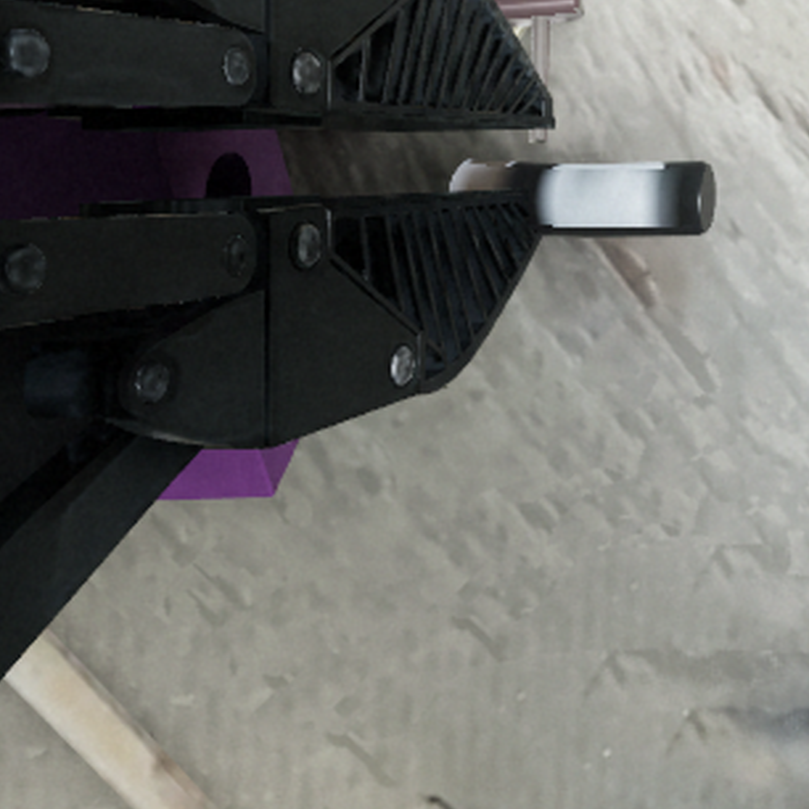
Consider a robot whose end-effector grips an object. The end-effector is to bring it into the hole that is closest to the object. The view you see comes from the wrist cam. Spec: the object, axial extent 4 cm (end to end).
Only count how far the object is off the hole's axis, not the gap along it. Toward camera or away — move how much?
6 mm toward the camera.

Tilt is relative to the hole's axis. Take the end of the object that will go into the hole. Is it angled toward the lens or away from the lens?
Away from the lens

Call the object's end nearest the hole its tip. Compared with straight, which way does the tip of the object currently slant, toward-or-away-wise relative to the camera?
Away from the camera
